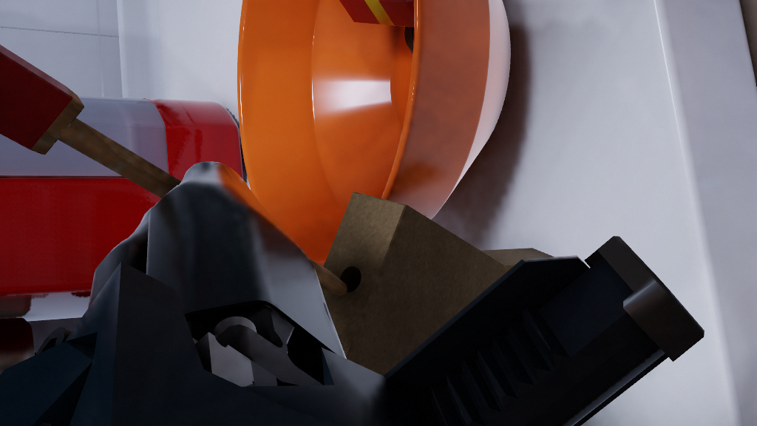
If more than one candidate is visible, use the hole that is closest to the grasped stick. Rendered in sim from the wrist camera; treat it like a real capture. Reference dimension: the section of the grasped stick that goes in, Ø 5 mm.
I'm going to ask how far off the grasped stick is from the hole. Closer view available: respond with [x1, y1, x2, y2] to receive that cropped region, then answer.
[300, 240, 400, 340]
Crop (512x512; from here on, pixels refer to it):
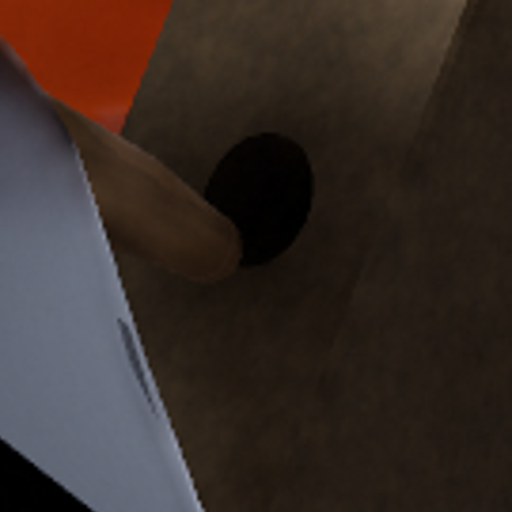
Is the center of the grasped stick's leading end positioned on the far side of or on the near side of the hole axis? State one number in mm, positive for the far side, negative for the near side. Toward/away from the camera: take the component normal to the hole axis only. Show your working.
Leading end at (227, 259), hole at (257, 199)
Gap along the axis ≈ 1.5 mm
Pushed straight in, it lands at (244, 266)
Its miss has a component of 15.3 px to the near side
Scale that way ≈ 14.84 px/mm
Offset = 15.3 / 14.84 = 1.0 mm
So: -1.0
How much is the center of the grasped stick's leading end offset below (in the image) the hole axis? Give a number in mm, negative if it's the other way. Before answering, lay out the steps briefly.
Leading end at (227, 259), hole at (257, 199)
Gap along the axis ≈ 1.5 mm
Pushed straight in, it lands at (244, 266)
Its miss has a component of 66.3 px toward the bottom of the picture
Scale that way ≈ 19.72 px/mm
Offset = 66.3 / 19.72 = 3.4 mm
So: 3.4
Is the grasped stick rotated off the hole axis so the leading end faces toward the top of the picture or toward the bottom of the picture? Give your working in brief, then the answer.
Leading end at (227, 259)
10 mm back along its center line: (109, 190)
If it were straight, that would be at (103, 205)
The difference has a component of 16.9 px toward the top of the picture
At about 20.62 px/mm, that's 16.9 / 20.62 = 0.8 mm
Its back end leans asin(0.8 / 10) = 5° that way, so its leading end points toward the bottom of the picture
So: Down
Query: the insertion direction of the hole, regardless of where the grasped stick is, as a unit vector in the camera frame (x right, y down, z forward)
[0.57, 0.33, 0.75]
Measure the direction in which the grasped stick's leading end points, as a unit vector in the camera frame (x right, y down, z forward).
[0.54, 0.41, 0.73]
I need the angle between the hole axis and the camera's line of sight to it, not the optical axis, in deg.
41
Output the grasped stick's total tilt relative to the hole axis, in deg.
5
